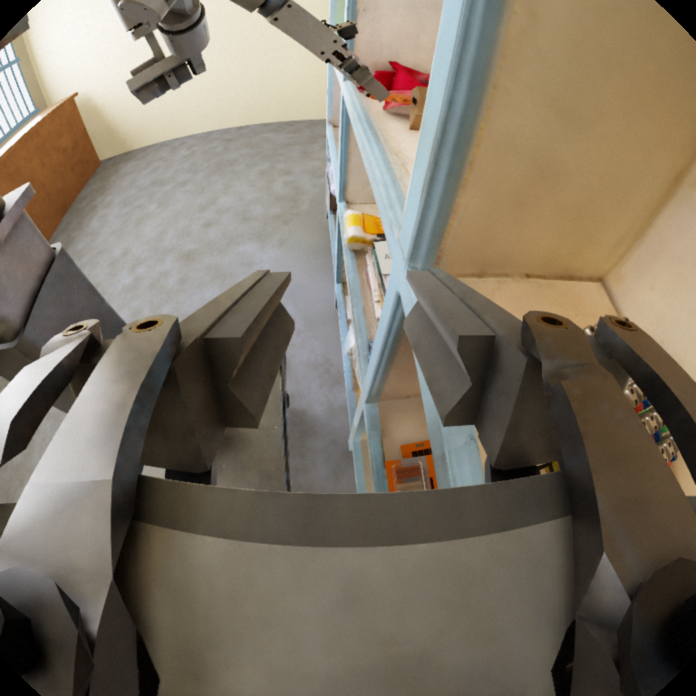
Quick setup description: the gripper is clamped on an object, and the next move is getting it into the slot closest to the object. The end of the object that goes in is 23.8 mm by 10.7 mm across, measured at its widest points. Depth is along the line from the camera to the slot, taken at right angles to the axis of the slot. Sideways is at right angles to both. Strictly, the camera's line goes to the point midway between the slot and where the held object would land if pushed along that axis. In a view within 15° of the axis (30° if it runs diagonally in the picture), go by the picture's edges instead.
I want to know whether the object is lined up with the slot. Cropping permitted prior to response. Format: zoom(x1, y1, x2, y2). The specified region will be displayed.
zoom(350, 50, 450, 150)
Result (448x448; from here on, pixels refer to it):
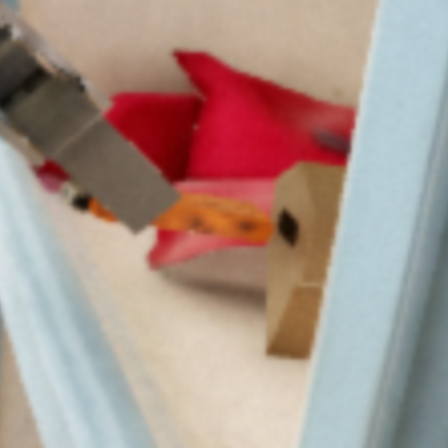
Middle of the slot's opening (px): [288, 227]
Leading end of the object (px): [259, 222]
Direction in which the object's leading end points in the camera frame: [0.93, -0.20, 0.30]
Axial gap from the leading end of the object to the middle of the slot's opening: 8 mm
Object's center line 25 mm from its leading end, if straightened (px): [194, 216]
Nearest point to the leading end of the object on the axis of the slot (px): [268, 225]
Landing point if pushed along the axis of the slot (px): [279, 224]

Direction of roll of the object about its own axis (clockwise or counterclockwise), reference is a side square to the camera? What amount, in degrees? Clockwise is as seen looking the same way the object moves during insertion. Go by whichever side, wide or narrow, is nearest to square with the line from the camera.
Hard to tell from this view: somewhere between 43° clockwise and 10° clockwise. A closer look or another angle would help.

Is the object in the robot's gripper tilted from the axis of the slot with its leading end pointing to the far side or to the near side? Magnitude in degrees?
14° to the far side

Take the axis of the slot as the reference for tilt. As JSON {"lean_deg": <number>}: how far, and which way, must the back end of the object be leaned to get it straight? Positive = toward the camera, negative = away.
{"lean_deg": -14}

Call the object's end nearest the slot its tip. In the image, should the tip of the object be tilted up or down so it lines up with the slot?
up

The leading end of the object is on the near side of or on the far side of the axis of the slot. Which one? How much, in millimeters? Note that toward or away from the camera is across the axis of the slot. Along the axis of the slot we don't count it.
Hard to tell from this view: probably between 7 mm to the far side and 28 mm to the far side. A closer look or another angle would help.

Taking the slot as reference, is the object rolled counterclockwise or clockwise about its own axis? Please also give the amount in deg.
Hard to tell from this view: probably between 21° clockwise and 12° counterclockwise. A closer look or another angle would help.

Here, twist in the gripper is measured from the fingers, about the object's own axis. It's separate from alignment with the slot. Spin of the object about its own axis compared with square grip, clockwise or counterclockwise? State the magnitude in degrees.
Can't tell exactly from this view: somewhere between 20° clockwise and 14° counterclockwise. I'd look again from closer, or from another side.
